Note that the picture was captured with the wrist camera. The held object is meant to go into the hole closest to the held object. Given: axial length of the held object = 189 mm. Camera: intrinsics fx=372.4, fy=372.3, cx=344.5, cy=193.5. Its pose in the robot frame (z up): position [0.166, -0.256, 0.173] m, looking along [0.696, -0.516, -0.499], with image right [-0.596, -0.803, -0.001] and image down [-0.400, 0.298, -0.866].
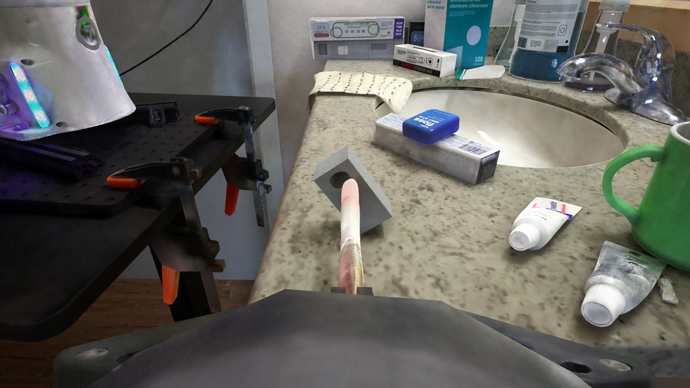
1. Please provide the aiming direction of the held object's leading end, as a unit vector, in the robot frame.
[0.80, -0.60, 0.02]

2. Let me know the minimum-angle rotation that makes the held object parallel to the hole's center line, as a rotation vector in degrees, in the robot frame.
[1, 1, 0]

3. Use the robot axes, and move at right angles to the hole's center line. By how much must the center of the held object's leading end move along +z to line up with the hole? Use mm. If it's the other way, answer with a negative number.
1.1

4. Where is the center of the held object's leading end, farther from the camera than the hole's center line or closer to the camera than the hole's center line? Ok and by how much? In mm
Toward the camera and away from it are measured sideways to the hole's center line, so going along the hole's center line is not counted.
1.0 mm farther

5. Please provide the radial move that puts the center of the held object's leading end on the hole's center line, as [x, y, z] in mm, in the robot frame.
[4.2, 5.6, 1.1]

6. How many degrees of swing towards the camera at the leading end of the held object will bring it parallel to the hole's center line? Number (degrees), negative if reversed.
-1.0

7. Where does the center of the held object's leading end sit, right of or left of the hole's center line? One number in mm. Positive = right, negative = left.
7.1

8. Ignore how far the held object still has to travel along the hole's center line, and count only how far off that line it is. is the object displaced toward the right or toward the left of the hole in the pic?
toward the right

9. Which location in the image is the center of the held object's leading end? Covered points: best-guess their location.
[349, 182]

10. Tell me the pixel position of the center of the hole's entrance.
[340, 179]

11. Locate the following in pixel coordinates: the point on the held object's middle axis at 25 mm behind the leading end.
[349, 200]

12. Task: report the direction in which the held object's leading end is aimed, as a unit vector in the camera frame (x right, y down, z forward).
[0.01, -0.51, 0.86]

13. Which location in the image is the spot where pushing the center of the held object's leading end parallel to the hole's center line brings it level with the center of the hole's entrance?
[349, 181]

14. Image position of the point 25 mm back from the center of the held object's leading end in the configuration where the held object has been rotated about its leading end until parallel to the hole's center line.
[350, 200]
